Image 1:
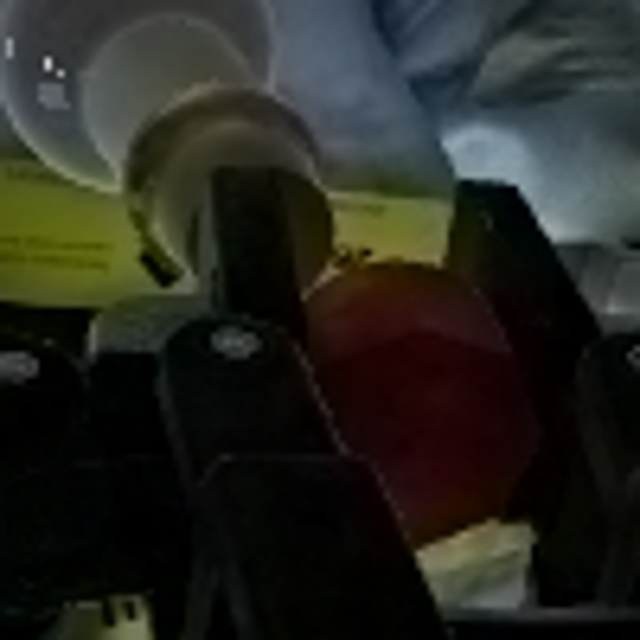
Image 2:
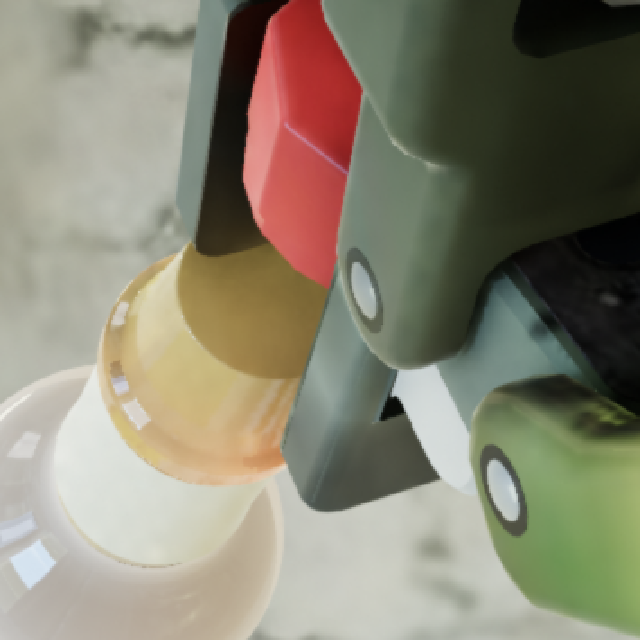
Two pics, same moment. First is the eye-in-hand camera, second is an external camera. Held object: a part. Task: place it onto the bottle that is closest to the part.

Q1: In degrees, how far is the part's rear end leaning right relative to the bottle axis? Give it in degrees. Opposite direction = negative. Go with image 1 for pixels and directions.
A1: -8.0

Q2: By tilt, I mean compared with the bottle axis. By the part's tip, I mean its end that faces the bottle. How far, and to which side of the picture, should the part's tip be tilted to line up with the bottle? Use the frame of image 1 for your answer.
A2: 8.0° to the left

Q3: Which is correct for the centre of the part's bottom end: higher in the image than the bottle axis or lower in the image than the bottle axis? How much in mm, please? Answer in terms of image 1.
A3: 0 mm

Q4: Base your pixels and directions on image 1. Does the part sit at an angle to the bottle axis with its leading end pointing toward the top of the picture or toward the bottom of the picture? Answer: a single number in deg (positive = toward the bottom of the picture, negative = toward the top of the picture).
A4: -2.7

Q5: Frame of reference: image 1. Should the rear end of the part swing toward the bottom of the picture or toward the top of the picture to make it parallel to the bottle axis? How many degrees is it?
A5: up, 2.7 degrees

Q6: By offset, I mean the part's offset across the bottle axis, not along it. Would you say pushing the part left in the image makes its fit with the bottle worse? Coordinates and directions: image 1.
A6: No

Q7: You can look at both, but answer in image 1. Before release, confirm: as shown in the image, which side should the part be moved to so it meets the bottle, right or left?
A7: Left
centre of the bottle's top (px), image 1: (262, 241)
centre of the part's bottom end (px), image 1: (388, 367)
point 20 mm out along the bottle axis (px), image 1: (308, 310)
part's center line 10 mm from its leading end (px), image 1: (406, 420)
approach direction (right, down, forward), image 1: [-0.13, -0.34, 0.93]
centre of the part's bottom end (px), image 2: (386, 180)
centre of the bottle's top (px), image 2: (266, 293)
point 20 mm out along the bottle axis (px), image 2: (322, 204)
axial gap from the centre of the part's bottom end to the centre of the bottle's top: 34 mm
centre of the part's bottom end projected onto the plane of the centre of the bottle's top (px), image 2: (280, 334)
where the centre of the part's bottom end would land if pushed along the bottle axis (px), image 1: (299, 242)

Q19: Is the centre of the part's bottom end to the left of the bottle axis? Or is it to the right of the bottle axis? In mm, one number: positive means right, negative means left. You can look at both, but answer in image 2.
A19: 1

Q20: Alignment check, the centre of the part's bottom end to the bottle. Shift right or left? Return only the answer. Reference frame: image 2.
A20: left

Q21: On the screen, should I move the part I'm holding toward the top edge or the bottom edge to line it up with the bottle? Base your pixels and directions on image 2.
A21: top
